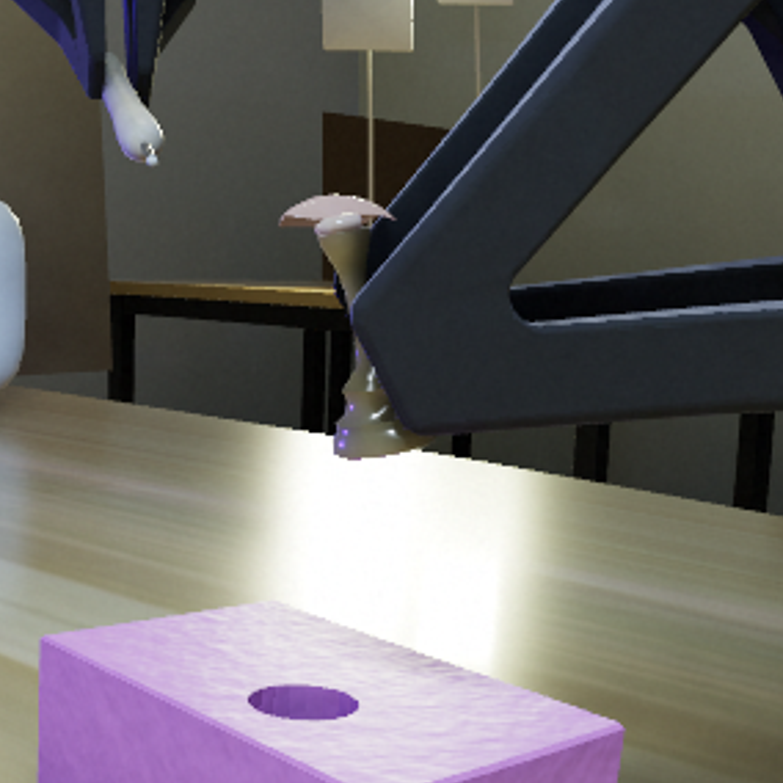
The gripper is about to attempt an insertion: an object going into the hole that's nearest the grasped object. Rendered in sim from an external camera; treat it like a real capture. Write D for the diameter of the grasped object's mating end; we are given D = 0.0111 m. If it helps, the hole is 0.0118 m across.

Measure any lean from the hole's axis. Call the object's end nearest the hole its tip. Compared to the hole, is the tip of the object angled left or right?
Right.

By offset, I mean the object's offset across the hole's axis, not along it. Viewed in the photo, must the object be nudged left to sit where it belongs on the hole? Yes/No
Yes

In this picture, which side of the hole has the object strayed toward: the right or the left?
It has strayed toward the right.

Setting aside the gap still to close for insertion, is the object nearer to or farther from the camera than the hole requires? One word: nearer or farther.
farther
